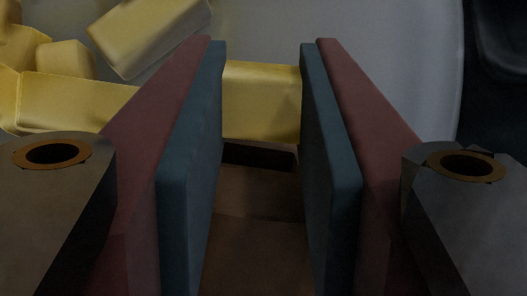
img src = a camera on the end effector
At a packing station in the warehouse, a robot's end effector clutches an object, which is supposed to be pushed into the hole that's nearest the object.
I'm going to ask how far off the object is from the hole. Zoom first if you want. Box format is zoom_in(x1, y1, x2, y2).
zoom_in(150, 30, 390, 270)
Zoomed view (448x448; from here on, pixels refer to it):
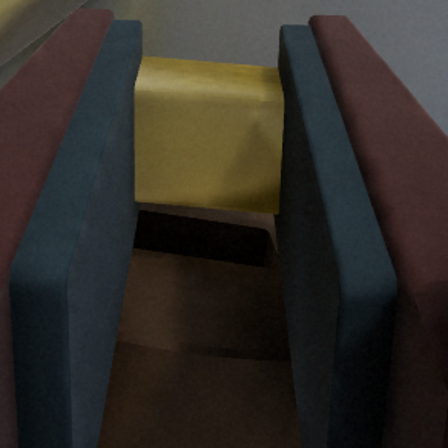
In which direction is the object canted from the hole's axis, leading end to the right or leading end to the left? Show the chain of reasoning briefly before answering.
Leading end at [196, 186]
10 mm back along its center line: [202, 93]
If it were straight, that would be at [212, 92]
The difference has a component of 9.8 px to the left
At about 9.89 px/mm, that's 9.8 / 9.89 = 1.0 mm
Its rear end leans asin(1.0 / 10) = 6° that way, so its leading end points to the right
Answer: right
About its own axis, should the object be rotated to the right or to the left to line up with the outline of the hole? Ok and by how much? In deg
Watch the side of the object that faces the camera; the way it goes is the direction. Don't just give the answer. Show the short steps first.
Across its leading end, its midline runs from [102, 177] to [290, 194]
Matched to the hole, that would run from [101, 181] to [289, 191]
So it's rolled about 6° to the left
Answer: right, 6°
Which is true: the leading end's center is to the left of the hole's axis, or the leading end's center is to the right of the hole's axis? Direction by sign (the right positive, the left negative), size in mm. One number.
0.4
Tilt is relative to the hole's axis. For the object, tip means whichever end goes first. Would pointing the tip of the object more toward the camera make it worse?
No
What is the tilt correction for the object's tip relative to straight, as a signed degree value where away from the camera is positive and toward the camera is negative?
-7°
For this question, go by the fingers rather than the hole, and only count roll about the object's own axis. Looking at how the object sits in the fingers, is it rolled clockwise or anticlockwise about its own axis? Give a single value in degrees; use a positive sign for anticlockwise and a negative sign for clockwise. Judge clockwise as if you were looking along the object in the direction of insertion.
-4
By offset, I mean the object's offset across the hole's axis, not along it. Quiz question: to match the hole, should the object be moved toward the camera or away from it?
Away from it
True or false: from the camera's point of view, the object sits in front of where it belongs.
True
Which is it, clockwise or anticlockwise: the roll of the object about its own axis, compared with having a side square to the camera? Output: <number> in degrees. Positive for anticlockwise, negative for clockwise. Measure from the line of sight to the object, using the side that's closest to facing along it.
-4
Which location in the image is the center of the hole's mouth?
[183, 234]
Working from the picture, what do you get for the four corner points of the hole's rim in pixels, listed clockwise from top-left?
[94, 202], [268, 229], [282, 270], [86, 241]
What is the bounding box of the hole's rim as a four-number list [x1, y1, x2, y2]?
[86, 202, 282, 270]
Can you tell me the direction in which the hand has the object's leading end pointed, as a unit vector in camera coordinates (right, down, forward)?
[-0.07, 0.92, 0.39]
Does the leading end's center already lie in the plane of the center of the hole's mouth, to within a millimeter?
no
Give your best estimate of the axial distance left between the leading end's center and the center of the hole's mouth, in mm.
7.8 mm
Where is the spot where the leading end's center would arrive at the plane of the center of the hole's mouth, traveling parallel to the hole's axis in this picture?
[183, 256]
